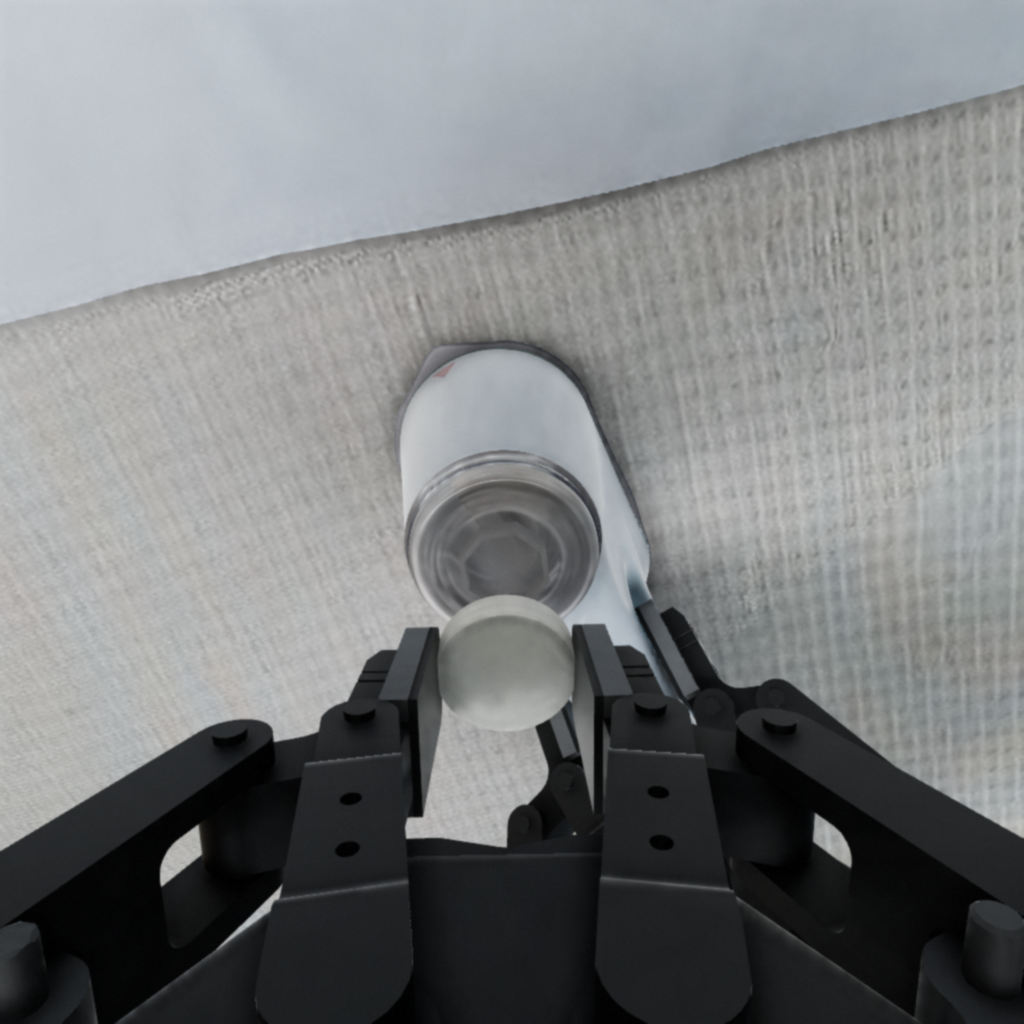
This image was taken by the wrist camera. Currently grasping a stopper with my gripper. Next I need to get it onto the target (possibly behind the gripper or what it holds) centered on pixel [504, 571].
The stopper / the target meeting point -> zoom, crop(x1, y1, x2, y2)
crop(330, 480, 620, 770)
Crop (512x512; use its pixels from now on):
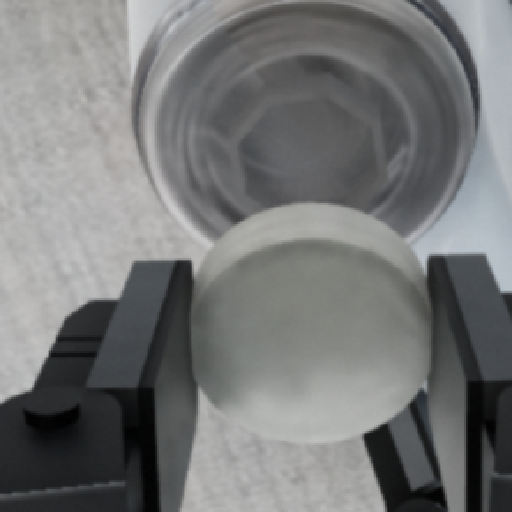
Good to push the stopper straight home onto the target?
No. Move the stopper 1.7 mm to the near side. Then guide it straight on.
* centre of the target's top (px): [308, 162]
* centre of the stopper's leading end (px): [310, 307]
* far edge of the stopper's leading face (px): [313, 403]
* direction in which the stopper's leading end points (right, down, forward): [-0.02, -0.40, 0.92]
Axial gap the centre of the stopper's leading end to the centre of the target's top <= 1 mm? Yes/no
no
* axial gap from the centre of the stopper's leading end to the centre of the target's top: 34.8 mm
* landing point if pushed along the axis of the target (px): [306, 172]
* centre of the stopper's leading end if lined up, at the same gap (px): [312, 295]
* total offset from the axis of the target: 1.7 mm
